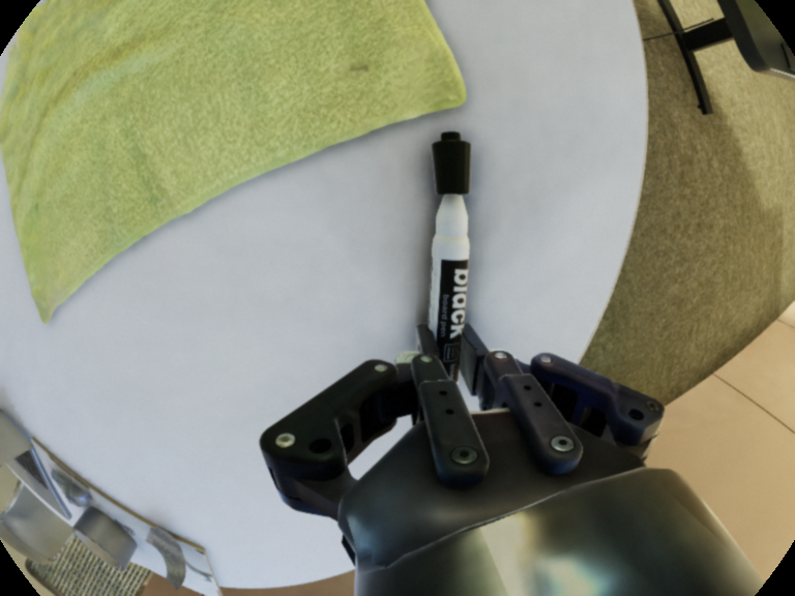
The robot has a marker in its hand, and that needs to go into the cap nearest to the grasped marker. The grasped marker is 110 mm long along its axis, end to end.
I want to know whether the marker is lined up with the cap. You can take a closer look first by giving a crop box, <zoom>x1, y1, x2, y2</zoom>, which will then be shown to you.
<zoom>390, 150, 510, 270</zoom>
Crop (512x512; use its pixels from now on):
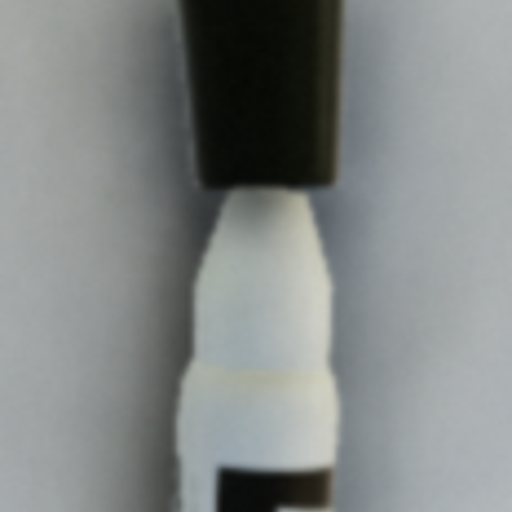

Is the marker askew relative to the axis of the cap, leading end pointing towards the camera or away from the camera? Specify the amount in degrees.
0 degrees

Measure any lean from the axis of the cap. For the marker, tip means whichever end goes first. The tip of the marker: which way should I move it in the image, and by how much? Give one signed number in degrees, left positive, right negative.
3°

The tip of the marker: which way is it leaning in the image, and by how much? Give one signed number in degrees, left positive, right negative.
-3°

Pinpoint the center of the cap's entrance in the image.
(266, 183)

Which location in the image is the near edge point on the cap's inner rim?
(266, 181)

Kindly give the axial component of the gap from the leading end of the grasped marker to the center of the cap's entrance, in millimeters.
0.8 mm

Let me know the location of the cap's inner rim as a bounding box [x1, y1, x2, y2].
[197, 181, 335, 186]

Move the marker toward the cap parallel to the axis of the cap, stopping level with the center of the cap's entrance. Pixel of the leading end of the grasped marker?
(267, 184)

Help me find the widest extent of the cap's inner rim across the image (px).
139 px

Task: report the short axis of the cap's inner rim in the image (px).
5 px

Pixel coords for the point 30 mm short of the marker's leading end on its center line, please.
(255, 469)

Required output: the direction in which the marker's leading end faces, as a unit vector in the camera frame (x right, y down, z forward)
[0.02, -0.95, -0.30]

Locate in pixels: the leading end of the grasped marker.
(267, 191)
